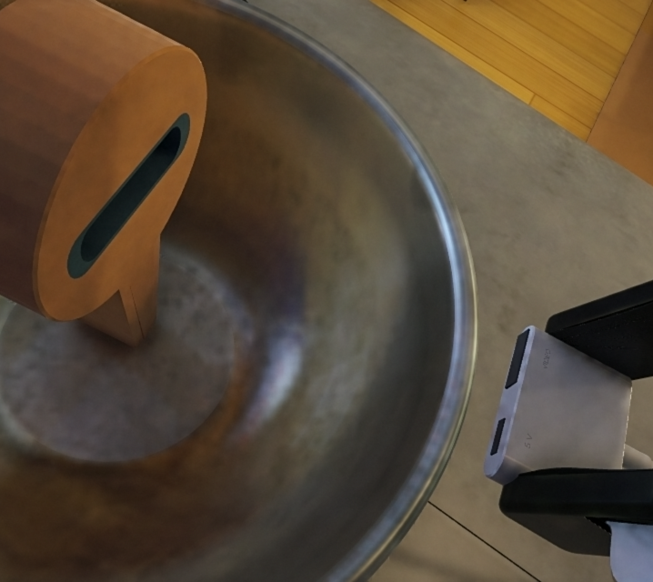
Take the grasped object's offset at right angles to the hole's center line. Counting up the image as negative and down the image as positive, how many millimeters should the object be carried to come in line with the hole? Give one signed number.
-3.1 mm

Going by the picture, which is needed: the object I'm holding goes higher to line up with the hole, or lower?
higher

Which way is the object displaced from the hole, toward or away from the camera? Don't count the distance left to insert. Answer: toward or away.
toward
